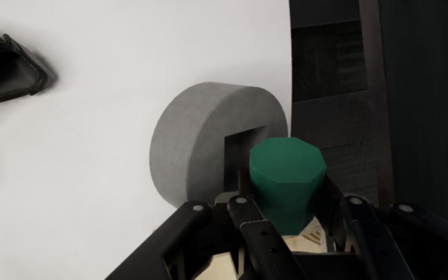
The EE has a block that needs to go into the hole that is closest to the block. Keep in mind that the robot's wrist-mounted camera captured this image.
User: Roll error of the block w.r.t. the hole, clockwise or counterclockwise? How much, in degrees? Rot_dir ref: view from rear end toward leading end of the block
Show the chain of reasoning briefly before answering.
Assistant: Across its leading end, its midline runs from (246, 177) to (266, 163)
Matched to the hole, that would run from (247, 174) to (266, 165)
So it's rolled about 13° counterclockwise
Answer: 13 deg counterclockwise

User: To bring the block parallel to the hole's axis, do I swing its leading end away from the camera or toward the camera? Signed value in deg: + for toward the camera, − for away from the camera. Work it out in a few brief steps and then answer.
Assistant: If it were straight, the block would be seen about 55° from end-on
It's seen about 62° from end-on
Its rear end leans 62 - 55 = 7° away from the camera, so its leading end points toward the camera
Answer: -7

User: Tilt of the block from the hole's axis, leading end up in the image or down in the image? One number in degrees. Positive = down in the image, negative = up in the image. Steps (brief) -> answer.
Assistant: Leading end at (257, 169)
30 mm back along its center line: (300, 196)
If it were straight, that would be at (301, 186)
The difference has a component of 9.2 px down in the image
At about 1.9 px/mm, that's 9.2 / 1.9 = 4.8 mm
Its rear end leans asin(4.8 / 30) = 9° that way, so its leading end points up in the image
Answer: -9

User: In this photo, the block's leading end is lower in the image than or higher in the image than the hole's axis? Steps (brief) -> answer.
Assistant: Leading end at (257, 169), hole at (246, 162)
Gap along the axis ≈ 9.7 mm
Pushed straight in, it lands at (245, 165)
Its miss has a component of 3.5 px down in the image
Scale that way ≈ 1.61 px/mm
Offset = 3.5 / 1.61 = 2.2 mm
Answer: lower

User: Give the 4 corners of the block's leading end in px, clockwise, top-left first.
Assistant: (247, 149), (269, 136), (264, 186), (245, 201)

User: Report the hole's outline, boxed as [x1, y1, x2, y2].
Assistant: [223, 124, 267, 202]

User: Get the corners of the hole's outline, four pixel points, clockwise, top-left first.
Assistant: (224, 136), (267, 124), (264, 182), (223, 202)

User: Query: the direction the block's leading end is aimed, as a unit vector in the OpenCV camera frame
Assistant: [-0.69, -0.40, 0.60]

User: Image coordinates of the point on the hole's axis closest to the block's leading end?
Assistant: (258, 166)
